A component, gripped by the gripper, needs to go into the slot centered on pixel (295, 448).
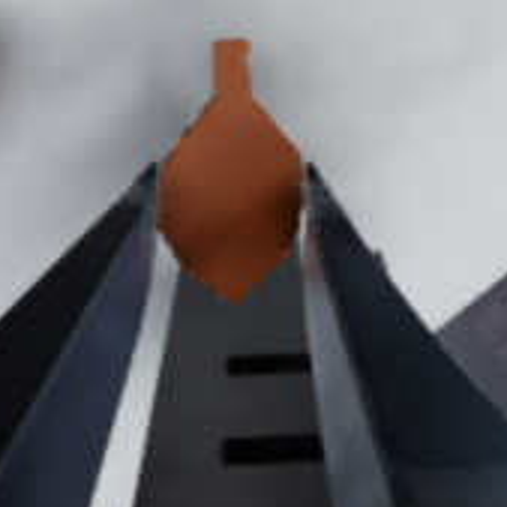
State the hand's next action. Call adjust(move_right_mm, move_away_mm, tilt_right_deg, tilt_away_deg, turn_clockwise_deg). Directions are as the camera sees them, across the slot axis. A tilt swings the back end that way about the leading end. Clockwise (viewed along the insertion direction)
adjust(12.6, -11.0, -1, -14, 6)
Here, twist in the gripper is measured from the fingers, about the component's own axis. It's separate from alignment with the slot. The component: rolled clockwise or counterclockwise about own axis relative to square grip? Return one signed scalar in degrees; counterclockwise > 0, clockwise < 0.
7
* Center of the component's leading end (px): (233, 300)
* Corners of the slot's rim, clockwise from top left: (221, 438), (366, 430), (372, 458), (219, 466)
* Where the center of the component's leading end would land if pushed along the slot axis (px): (237, 393)
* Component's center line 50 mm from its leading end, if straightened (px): (224, 95)
